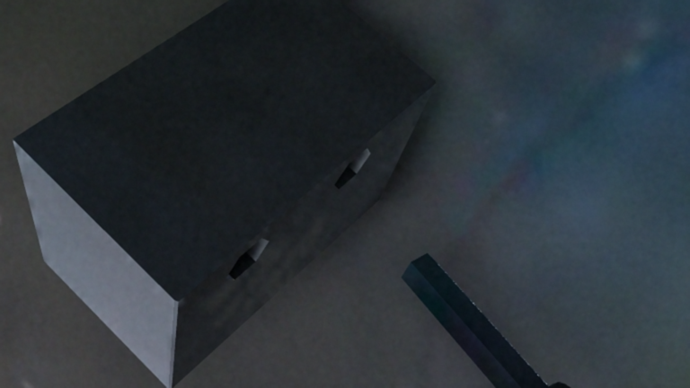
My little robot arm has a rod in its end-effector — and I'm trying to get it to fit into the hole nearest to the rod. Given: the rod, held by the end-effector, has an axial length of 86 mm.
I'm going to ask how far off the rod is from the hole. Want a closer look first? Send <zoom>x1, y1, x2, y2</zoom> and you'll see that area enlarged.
<zoom>160, 48, 500, 388</zoom>
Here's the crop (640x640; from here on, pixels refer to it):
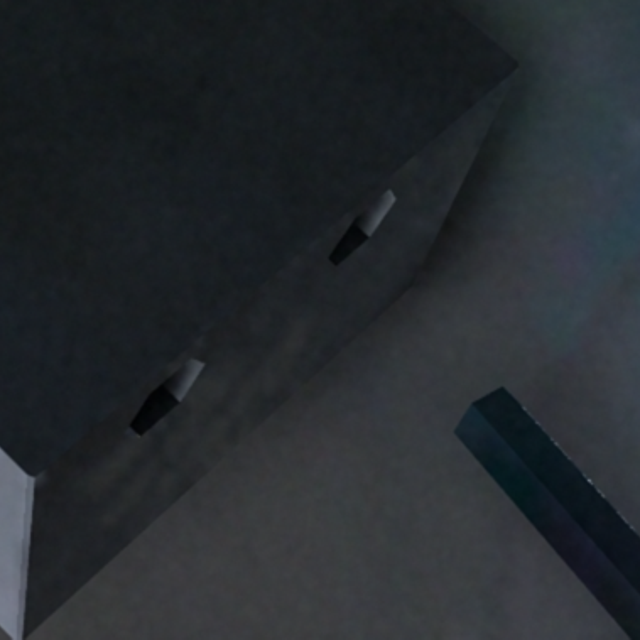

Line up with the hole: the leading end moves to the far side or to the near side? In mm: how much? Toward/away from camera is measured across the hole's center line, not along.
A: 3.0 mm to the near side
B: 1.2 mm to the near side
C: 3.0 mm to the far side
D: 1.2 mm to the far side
A

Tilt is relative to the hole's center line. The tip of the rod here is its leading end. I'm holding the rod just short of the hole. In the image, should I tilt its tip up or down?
Down

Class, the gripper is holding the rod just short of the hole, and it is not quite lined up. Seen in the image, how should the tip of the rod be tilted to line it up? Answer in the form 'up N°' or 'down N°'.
down 6°

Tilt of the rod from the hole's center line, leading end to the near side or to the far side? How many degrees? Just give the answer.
far side, 21 degrees

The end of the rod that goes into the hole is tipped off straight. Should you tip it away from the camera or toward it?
toward
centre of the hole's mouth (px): (362, 228)
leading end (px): (484, 414)
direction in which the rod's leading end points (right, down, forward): [-0.56, -0.64, 0.53]
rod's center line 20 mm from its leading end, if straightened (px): (632, 548)
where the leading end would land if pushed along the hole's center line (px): (329, 274)
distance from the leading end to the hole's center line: 6.6 mm
